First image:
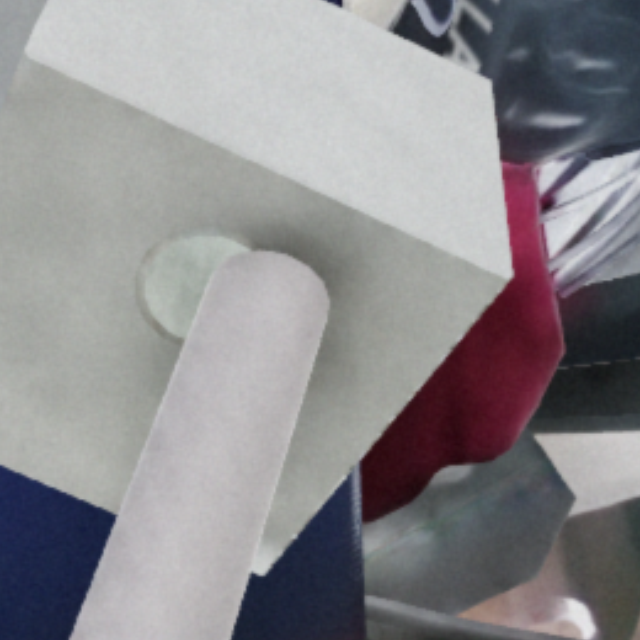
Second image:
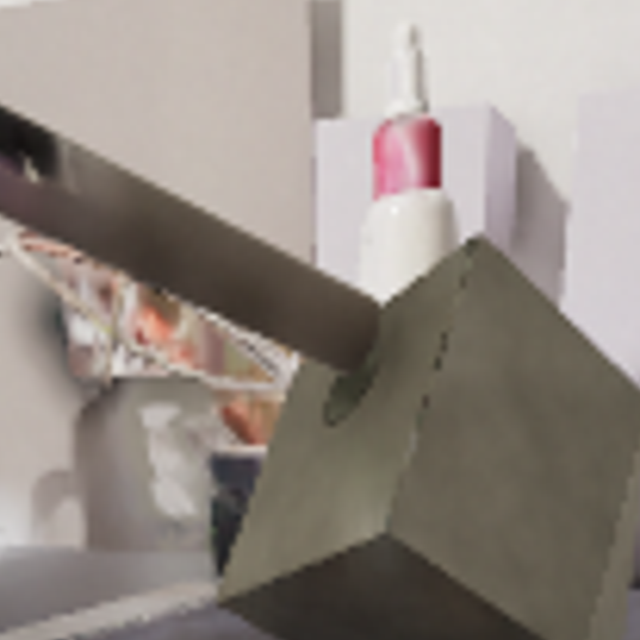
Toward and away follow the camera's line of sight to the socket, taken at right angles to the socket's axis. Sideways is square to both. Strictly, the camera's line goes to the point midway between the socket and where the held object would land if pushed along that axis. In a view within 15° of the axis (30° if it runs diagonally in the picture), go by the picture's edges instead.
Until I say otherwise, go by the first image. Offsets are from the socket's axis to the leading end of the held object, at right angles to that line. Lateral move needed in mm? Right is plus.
-7.9 mm
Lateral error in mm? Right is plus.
7.9 mm
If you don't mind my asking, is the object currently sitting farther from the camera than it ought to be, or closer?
closer
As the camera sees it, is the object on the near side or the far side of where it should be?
the near side
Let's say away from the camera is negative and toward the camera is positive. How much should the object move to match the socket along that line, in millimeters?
-3.0 mm
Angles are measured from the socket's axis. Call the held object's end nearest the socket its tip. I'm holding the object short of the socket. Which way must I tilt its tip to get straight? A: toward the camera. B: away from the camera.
B
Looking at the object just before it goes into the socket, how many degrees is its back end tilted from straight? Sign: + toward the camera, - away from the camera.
-9°
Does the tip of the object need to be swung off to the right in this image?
No.
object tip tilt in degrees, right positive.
8
